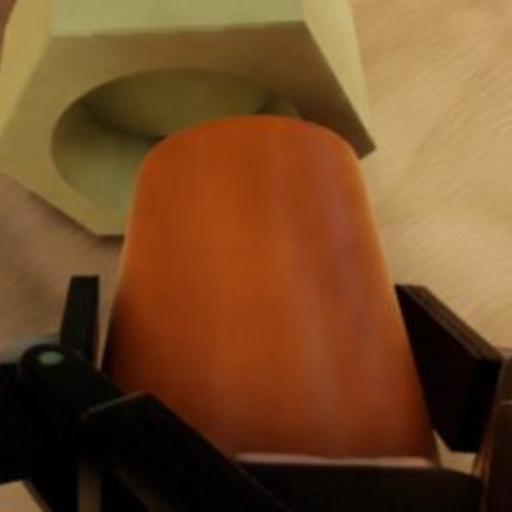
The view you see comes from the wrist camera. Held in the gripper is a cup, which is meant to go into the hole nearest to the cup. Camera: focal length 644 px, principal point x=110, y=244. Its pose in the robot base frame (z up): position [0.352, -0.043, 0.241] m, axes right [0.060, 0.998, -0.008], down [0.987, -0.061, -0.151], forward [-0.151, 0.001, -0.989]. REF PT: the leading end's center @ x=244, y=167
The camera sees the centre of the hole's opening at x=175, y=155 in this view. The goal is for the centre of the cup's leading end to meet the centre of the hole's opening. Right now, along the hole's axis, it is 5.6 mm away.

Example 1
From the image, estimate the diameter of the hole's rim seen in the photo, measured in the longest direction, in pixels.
255 px
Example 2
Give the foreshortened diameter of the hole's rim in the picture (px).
150 px
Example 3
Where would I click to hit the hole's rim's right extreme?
x=305, y=147
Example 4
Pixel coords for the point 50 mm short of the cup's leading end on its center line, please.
x=250, y=354
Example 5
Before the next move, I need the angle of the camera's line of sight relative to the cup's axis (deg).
61.4 deg
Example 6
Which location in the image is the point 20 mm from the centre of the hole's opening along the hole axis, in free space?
x=176, y=219
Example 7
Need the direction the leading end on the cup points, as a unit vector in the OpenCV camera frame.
[0.05, -0.93, 0.37]
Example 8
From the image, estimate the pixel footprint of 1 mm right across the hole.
3.7
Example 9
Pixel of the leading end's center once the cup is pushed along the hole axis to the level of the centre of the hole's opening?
x=243, y=150
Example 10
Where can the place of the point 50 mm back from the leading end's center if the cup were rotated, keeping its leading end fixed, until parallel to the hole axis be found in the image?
x=257, y=348
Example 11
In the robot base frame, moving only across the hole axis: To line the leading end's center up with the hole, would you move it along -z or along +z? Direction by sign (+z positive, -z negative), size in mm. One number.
-3.3
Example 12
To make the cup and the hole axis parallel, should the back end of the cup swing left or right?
Right
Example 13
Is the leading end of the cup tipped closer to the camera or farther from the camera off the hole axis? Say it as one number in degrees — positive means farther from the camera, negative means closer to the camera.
-5.2
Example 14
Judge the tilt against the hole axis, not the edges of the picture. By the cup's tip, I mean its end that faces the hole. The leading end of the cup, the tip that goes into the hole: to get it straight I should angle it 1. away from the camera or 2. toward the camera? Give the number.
1
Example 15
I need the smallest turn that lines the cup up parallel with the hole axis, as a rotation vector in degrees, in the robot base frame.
[-1, -5, 1]
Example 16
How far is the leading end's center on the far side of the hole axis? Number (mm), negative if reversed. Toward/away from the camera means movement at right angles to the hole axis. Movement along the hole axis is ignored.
-0.5
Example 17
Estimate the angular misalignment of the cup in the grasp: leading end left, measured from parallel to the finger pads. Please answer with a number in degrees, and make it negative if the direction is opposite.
-1.7
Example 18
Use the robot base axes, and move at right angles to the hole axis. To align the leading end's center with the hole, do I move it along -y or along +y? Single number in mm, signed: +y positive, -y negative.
-17.9
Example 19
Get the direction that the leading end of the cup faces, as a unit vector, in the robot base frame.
[-0.97, 0.11, -0.23]
